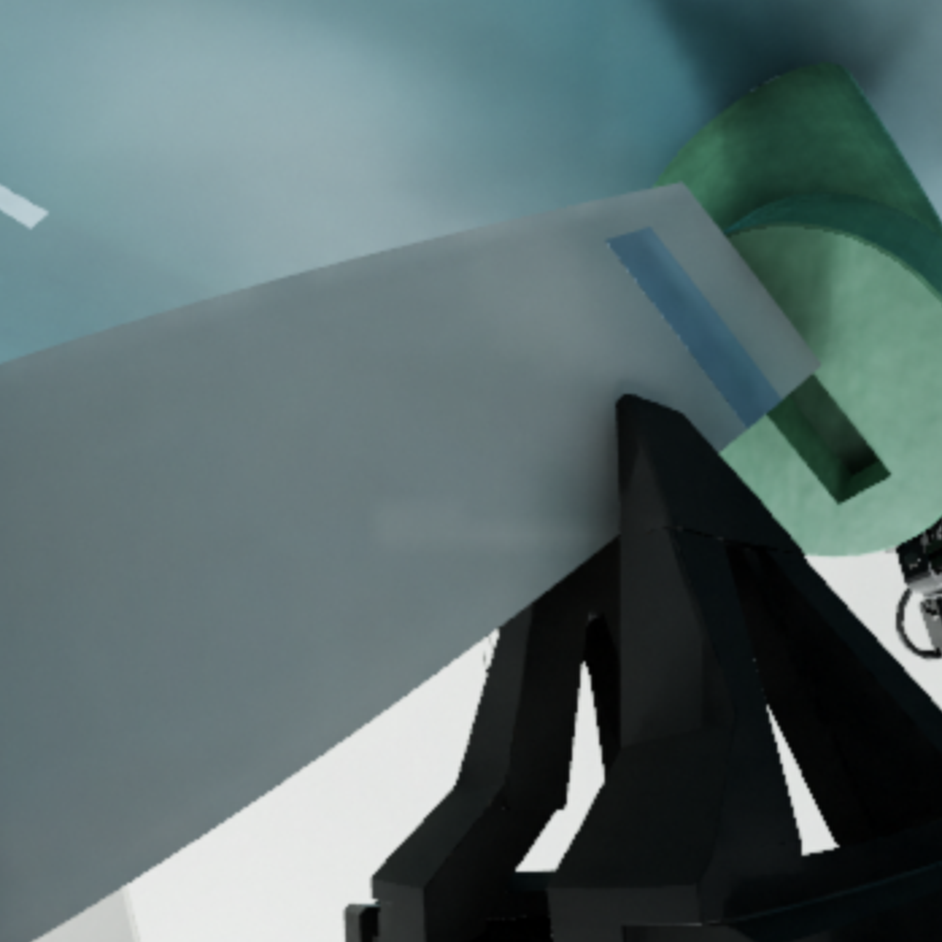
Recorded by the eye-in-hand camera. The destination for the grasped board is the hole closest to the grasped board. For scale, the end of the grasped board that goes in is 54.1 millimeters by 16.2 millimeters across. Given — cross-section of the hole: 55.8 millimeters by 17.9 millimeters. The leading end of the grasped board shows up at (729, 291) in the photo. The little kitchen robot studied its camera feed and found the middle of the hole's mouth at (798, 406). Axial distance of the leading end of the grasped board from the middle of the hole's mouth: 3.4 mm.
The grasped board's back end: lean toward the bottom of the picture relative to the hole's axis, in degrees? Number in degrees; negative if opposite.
-5
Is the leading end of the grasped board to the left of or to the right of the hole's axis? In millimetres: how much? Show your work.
Leading end at (729, 291), hole at (798, 406)
Gap along the axis ≈ 3.4 mm
Pushed straight in, it lands at (734, 286)
Its miss has a component of 77.8 px left
Scale that way ≈ 3.94 px/mm
Offset = 77.8 / 3.94 = 19.7 mm
Answer: Left, 19.7 mm
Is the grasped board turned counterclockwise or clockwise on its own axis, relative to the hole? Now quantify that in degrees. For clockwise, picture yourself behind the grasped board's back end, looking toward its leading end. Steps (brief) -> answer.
Across its leading end, its midline runs from (661, 203) to (797, 383)
Matched to the hole, that would run from (662, 202) to (795, 384)
So it's rolled about 1° counterclockwise
Answer: Counterclockwise, 1°
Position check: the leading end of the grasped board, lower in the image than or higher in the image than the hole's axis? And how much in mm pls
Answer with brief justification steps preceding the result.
Leading end at (729, 291), hole at (798, 406)
Gap along the axis ≈ 3.4 mm
Pushed straight in, it lands at (734, 286)
Its miss has a component of 102.3 px toward the top of the picture
Scale that way ≈ 3.72 px/mm
Offset = 102.3 / 3.72 = 27.5 mm
Answer: Higher, 27.5 mm
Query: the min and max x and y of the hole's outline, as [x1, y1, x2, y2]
[704, 299, 892, 504]
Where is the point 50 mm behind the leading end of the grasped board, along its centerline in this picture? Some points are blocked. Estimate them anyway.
(609, 349)
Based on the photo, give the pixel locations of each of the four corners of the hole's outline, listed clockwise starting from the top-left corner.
(704, 338), (753, 299), (892, 475), (838, 504)
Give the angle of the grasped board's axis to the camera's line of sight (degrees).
30°
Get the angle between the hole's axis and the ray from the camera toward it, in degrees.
32°
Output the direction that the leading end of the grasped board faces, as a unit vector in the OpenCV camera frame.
[0.59, -0.28, 0.76]
